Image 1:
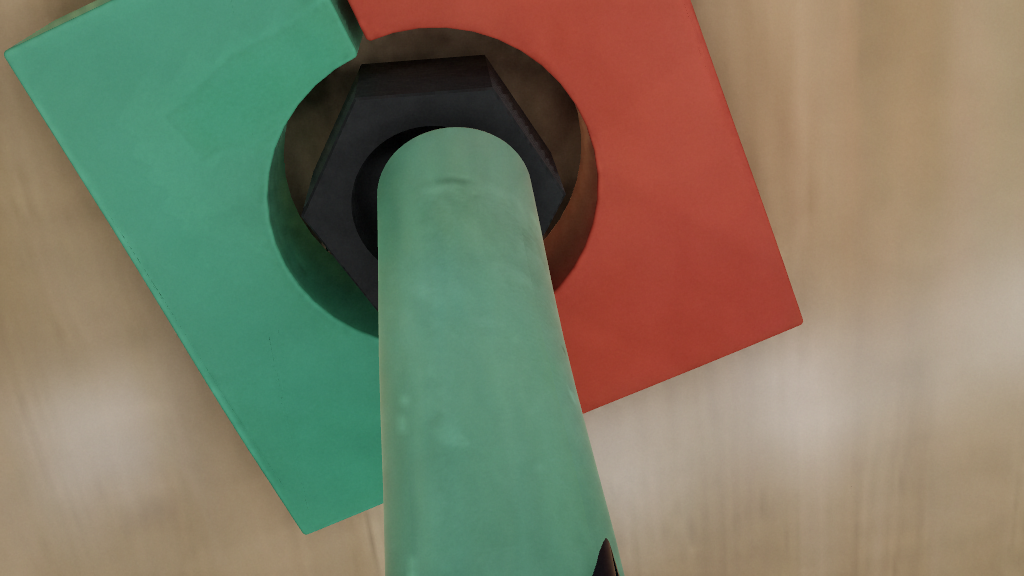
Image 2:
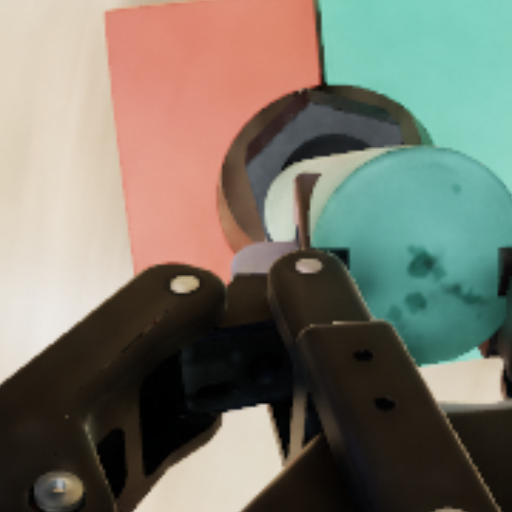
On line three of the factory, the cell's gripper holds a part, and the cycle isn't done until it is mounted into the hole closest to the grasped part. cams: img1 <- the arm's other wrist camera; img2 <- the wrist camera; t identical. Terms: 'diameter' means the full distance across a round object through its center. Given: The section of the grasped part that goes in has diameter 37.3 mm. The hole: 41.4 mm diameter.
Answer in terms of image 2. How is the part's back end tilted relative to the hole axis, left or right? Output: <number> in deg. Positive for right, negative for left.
6
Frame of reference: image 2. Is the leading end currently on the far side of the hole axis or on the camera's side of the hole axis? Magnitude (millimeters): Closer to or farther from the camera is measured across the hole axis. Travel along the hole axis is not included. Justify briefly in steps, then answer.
Image 2: leading end at (317, 211), hole at (334, 189)
Image 1: leading end at (454, 192), hole at (434, 205)
Let g be the gap along the axis, d the offset away from image 2's camera, and s the offset to the right in image 2
s ≈ -8.1 mm
In image 2 it looks 5.3 mm out along the axis: 0.28 g + 0.96 d + 0.05 s = 5.3
In image 1 it looks -3.1 mm out along the axis: 0.33 g - 0.77 d + 0.54 s = -3.1
Solving: g = 10.5 mm, d = 2.9 mm
So: 2.9 mm to the far side
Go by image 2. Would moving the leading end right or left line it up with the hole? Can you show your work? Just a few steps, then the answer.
Leading end at (317, 211), hole at (334, 189)
Gap along the axis ≈ 10.5 mm
Pushed straight in, it lands at (315, 203)
Its miss has a component of 22.3 px left
Scale that way ≈ 2.74 px/mm
Offset = 22.3 / 2.74 = 8.1 mm
So: Right
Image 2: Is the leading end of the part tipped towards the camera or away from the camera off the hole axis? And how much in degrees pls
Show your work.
Leading end at (317, 211)
50 mm back along its center line: (336, 219)
If it were straight, that would be at (329, 259)
The difference has a component of 34.2 px towards the camera
At about 3.2 px/mm, that's 34.2 / 3.2 = 10.7 mm
Its back end leans asin(10.7 / 50) = 12° that way, so its leading end points away from the camera
So: 12° away
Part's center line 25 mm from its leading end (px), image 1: (461, 252)
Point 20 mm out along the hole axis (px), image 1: (435, 234)
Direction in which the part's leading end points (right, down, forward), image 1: [-0.10, -0.61, 0.79]
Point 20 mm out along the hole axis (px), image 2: (339, 204)
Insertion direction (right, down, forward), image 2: [0.02, -0.11, 0.99]
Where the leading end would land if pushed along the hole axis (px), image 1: (453, 178)
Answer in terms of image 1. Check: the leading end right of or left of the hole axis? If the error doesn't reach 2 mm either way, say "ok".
Right
